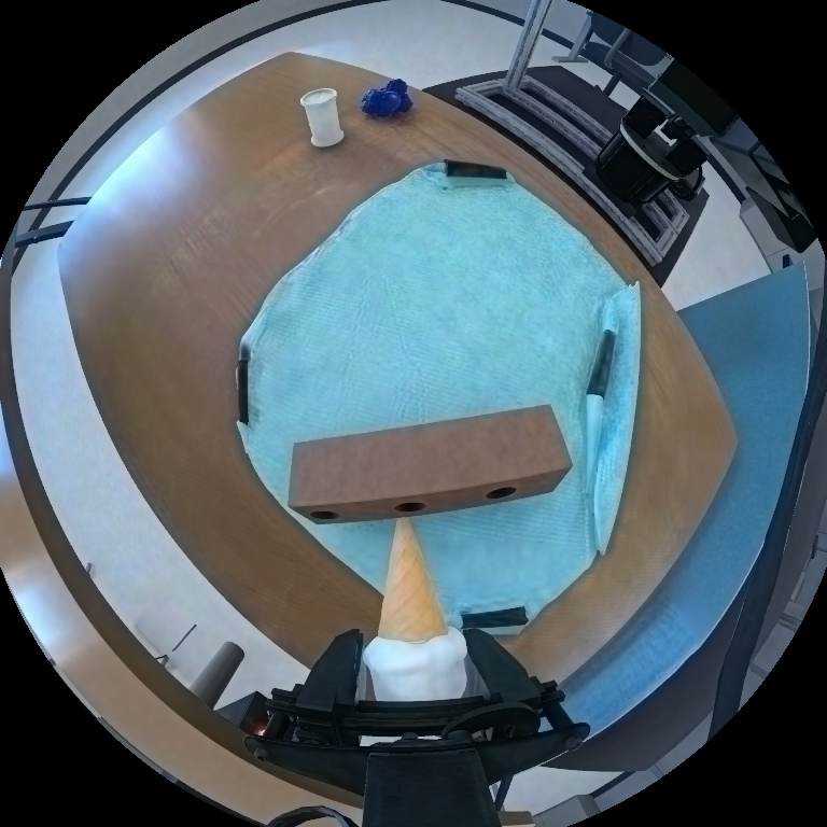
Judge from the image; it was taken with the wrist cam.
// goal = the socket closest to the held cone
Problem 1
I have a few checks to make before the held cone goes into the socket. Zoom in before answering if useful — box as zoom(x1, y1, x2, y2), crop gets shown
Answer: zoom(330, 460, 480, 610)
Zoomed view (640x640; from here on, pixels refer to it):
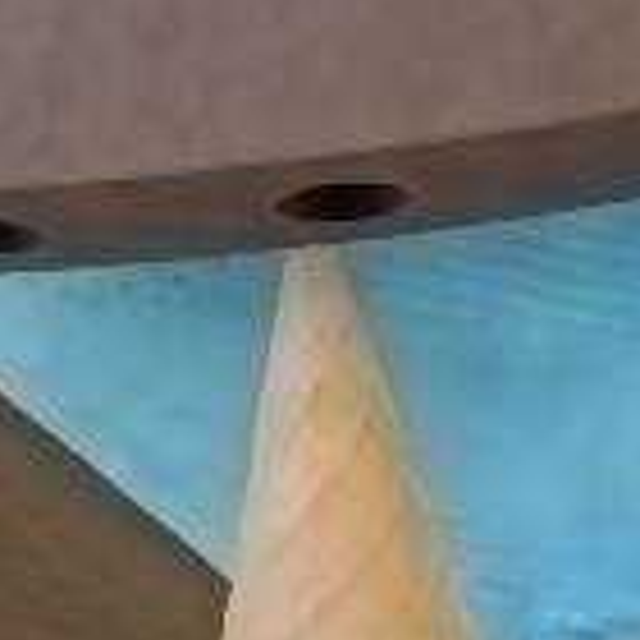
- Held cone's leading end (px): (311, 246)
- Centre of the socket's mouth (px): (343, 203)
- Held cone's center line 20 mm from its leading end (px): (326, 433)
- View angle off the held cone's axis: 76.8°
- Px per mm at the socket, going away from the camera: 2.8
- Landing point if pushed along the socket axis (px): (308, 210)

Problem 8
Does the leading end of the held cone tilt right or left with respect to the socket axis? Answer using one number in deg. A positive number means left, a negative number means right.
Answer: -0.1
